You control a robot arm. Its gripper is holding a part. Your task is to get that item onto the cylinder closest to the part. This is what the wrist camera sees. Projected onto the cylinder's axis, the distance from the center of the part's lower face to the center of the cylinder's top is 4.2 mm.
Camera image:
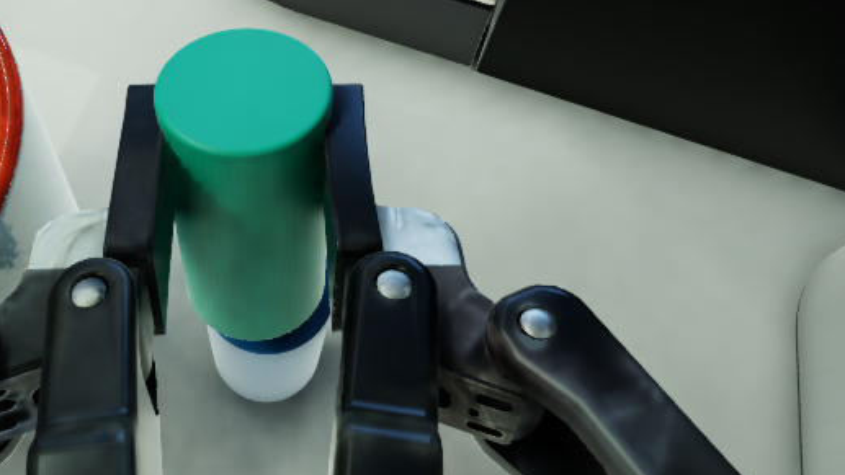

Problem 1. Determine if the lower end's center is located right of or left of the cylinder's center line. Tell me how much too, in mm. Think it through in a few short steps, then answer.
Lower end at [255, 278], cylinder at [267, 284]
Gap along the axis ≈ 4.2 mm
Pushed straight on, it lands at [255, 284]
Its miss has a component of 11.8 px left
Scale that way ≈ 4.61 px/mm
Offset = 11.8 / 4.61 = 2.6 mm
=> Left, 2.6 mm
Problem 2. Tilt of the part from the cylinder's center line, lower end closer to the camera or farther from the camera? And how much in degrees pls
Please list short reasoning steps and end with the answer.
If it were straight, the part would be seen about 17° from end-on
It's seen about 32° from end-on
Its back end leans 32 - 17 = 15° farther from the camera, so its lower end points closer to the camera
=> Closer, 15°
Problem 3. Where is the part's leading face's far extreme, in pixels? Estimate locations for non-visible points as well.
[255, 221]
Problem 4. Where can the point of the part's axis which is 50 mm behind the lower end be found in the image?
[245, 122]
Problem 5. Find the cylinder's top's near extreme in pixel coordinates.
[269, 354]
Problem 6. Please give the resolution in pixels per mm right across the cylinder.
4.6
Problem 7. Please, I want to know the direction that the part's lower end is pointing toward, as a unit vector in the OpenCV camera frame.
[0.03, 0.69, 0.72]
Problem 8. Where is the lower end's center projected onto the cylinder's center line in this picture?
[267, 278]
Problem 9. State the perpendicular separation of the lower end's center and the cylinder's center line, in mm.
2.6 mm
